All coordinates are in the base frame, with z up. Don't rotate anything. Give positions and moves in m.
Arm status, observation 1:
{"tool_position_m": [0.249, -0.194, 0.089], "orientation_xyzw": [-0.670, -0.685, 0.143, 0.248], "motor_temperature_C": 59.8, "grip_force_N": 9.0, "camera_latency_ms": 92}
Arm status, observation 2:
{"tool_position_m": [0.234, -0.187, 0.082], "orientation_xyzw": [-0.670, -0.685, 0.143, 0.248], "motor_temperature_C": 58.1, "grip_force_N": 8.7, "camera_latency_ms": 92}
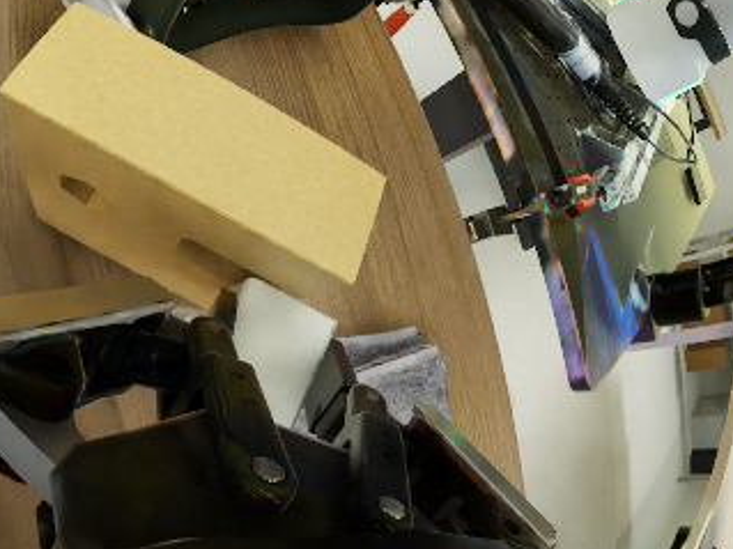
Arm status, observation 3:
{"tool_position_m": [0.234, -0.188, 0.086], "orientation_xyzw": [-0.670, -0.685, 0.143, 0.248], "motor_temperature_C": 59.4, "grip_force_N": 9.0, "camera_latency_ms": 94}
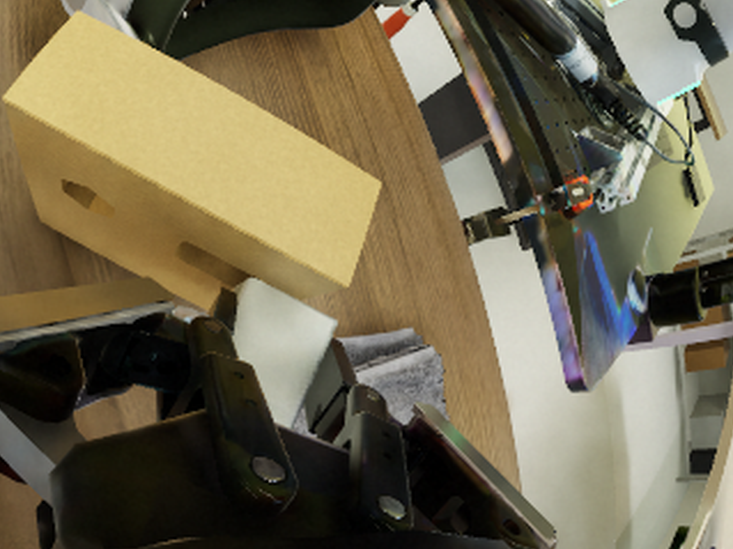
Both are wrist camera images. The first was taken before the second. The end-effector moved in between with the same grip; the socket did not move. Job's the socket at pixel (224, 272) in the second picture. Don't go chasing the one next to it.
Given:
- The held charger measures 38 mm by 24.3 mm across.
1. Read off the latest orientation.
[-0.670, -0.685, 0.143, 0.248]
